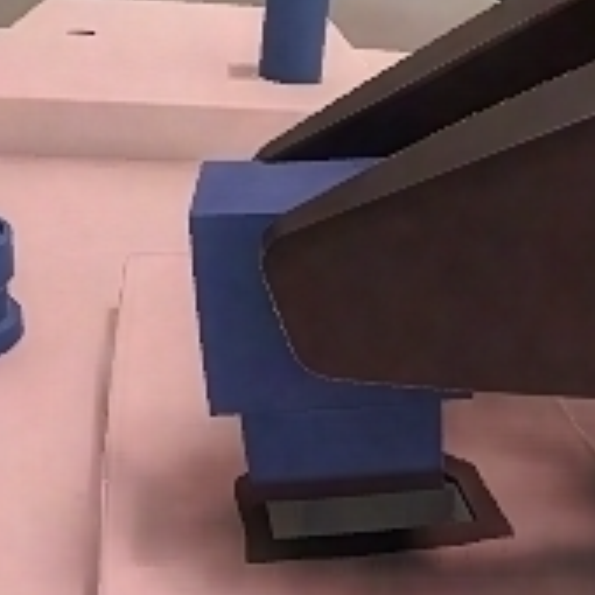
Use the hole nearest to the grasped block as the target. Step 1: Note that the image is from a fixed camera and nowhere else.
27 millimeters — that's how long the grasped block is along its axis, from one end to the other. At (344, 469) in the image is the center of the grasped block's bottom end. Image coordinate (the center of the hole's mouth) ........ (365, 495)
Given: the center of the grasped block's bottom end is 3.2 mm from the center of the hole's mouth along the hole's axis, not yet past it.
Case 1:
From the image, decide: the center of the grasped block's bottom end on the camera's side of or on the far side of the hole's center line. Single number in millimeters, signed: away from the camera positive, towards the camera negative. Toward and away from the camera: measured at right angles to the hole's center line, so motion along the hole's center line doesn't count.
0
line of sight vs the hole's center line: 51.0°
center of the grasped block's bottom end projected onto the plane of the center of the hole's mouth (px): (344, 496)
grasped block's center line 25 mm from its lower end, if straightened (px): (359, 205)
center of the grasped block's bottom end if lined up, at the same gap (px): (367, 468)
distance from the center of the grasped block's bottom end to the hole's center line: 2 mm
